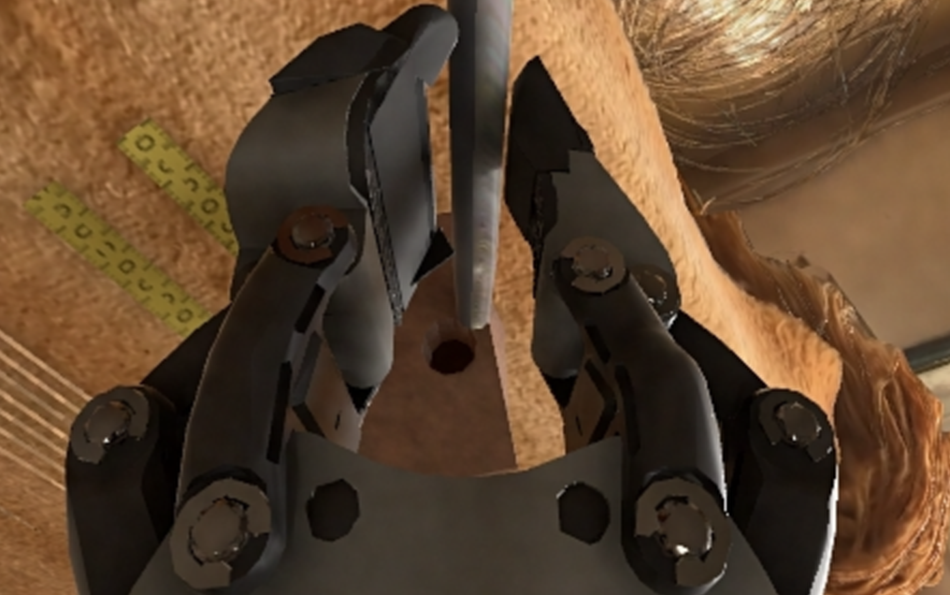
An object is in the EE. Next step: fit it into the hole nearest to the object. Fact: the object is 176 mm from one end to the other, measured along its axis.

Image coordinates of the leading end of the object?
(473, 314)

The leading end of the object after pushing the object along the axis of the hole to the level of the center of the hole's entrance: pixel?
(473, 317)

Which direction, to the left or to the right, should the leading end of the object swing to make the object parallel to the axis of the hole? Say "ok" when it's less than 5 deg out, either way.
ok

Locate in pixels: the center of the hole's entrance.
(449, 346)

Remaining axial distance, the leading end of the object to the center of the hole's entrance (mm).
Can't tell exactly when looking along the axis: roughly 0 to 16 mm. A look from the side would help.

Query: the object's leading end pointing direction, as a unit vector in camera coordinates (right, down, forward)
[-0.02, 0.70, 0.72]

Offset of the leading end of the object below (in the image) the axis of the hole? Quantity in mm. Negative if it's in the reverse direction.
-9

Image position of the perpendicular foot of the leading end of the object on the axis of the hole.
(448, 343)

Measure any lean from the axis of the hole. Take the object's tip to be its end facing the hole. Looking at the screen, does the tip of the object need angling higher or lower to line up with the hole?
Higher

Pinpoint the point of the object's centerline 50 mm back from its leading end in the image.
(476, 204)

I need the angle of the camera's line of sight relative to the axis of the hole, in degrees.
10 deg

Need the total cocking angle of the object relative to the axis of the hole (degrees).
19 deg
